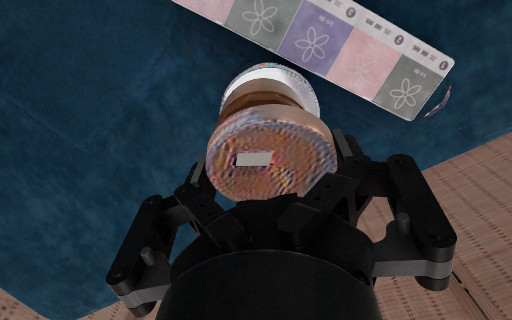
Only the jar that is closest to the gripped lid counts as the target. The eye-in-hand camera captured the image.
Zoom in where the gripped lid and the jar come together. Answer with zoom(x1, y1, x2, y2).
zoom(150, 30, 400, 280)
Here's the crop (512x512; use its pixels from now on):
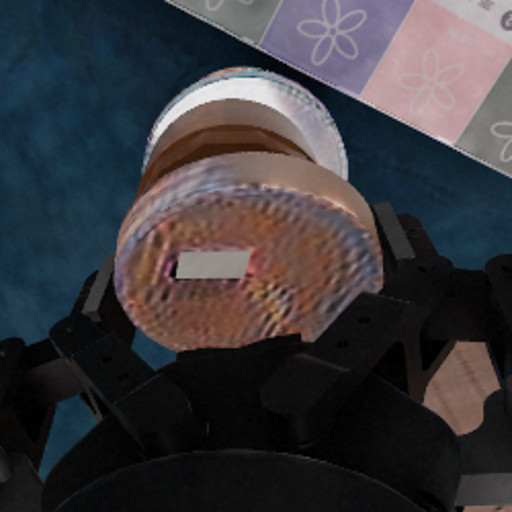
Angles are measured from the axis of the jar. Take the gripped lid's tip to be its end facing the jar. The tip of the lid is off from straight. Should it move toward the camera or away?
away
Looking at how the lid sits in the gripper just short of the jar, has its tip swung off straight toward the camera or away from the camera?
Its tip has swung 21° toward the camera.
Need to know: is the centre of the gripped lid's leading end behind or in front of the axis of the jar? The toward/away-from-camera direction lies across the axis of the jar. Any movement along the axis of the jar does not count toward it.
In front
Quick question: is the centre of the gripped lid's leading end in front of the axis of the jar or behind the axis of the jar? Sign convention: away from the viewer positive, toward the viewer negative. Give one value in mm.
-6.3
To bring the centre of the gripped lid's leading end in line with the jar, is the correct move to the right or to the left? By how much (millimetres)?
Left, 4.2 mm
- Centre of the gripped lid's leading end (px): (246, 255)
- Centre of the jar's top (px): (233, 236)
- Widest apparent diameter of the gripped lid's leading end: 259 px
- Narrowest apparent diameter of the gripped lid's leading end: 179 px
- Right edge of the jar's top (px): (335, 230)
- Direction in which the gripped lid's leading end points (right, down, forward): [-0.01, -0.74, 0.67]
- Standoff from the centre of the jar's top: 29.8 mm
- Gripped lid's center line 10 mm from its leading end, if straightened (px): (247, 269)
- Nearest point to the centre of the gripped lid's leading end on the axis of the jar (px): (234, 273)
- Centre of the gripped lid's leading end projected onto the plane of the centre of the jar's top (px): (243, 220)
